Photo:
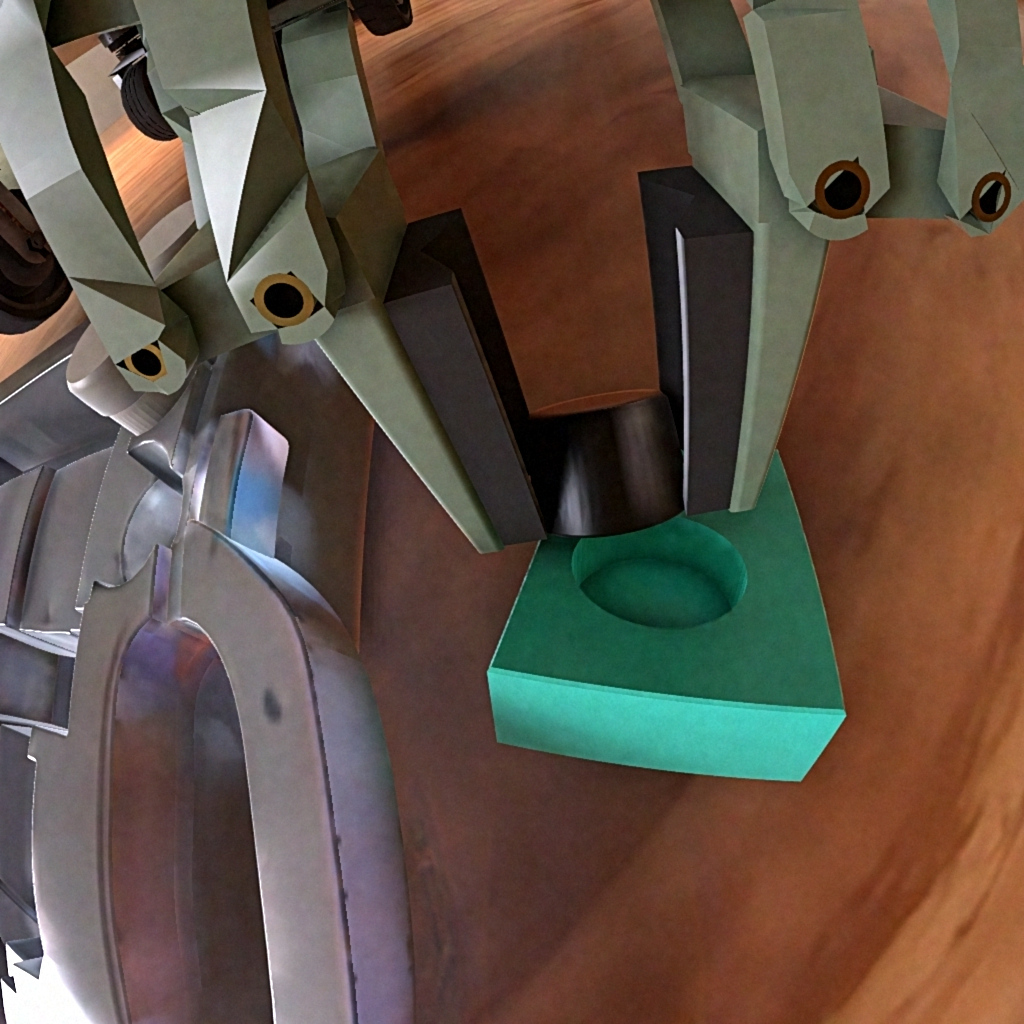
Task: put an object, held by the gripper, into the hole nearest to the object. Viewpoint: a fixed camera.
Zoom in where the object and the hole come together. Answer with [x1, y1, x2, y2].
[460, 300, 870, 710]
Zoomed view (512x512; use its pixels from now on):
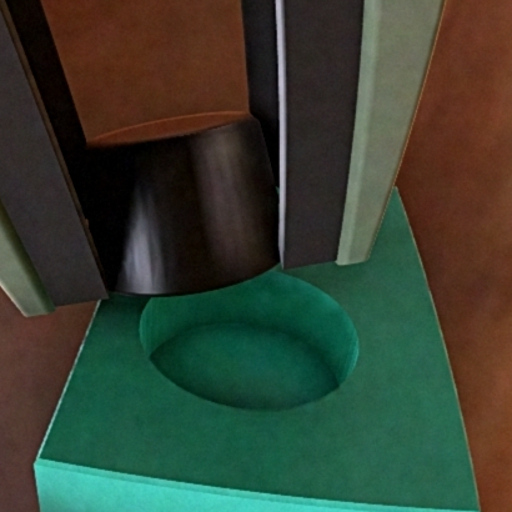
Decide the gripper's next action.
Swing the object's rear end 13 degrees to the right and 14 degrees toward the viewer, pivoting on its leading end. Move the object 10 mm to the right and 6 mm toward the viewer. Then slide it straight in.
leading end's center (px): (191, 259)
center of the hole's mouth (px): (250, 329)
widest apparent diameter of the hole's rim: 221 px
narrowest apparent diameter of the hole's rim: 140 px
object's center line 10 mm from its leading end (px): (180, 193)
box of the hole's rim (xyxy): [140, 267, 358, 409]
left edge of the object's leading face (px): (96, 271)
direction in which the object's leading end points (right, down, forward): [0.21, 0.93, 0.29]
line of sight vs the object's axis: 72 degrees
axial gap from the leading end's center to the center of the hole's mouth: 7 mm
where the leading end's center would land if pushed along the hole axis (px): (188, 298)
